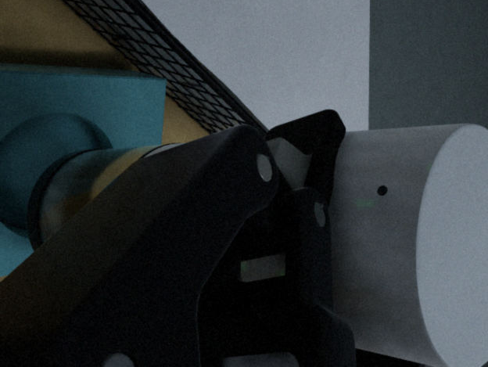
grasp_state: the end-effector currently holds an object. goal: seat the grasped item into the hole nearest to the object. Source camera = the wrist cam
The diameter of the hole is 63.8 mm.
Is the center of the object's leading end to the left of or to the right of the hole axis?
right
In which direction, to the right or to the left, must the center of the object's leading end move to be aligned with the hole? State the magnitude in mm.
4.3 mm left
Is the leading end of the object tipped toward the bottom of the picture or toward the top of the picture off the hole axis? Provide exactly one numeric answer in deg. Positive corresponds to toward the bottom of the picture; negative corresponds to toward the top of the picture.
15
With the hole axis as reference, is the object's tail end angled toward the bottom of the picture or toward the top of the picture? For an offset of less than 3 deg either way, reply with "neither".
up
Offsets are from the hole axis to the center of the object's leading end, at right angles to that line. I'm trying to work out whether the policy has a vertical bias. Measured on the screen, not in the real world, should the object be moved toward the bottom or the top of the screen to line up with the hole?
Top
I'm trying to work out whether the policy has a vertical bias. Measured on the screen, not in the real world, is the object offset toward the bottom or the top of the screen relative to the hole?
Bottom
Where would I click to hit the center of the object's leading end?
(91, 216)
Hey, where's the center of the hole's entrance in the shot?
(56, 177)
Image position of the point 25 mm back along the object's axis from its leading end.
(120, 218)
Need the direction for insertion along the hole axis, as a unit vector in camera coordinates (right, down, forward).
[-0.64, -0.26, 0.72]
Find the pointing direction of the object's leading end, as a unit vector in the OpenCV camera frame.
[-0.70, 0.01, 0.71]
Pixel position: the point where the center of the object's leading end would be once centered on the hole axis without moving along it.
(79, 192)
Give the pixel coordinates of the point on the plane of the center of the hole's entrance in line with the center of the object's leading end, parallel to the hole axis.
(68, 199)
